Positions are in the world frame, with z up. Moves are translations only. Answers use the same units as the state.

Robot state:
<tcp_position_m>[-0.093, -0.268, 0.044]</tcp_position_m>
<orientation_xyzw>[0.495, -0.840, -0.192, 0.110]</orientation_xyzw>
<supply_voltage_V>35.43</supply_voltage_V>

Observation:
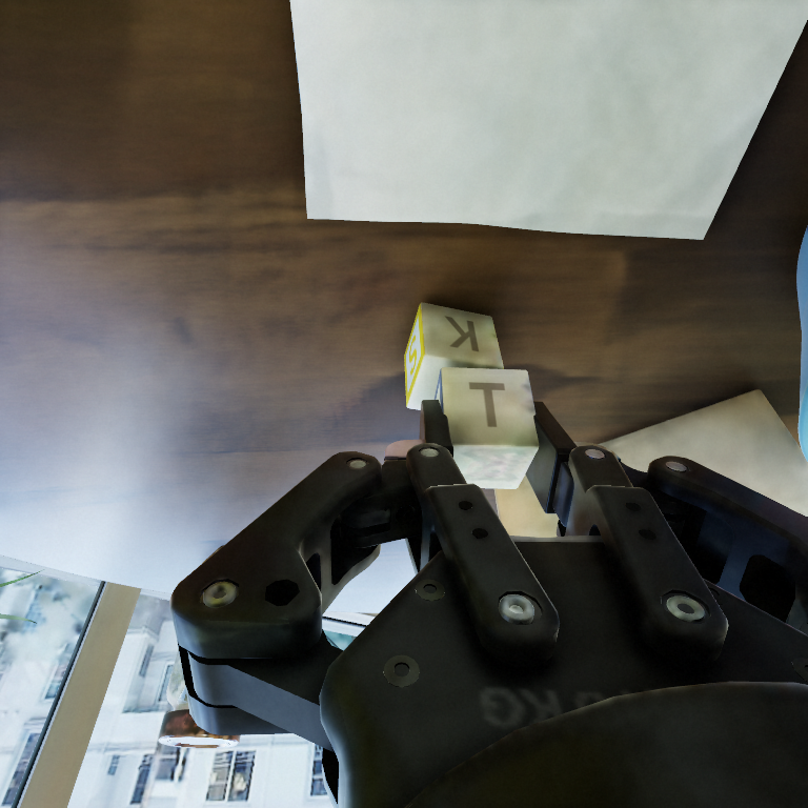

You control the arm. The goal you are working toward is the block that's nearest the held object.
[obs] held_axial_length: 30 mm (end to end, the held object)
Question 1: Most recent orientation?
[0.495, -0.840, -0.192, 0.110]
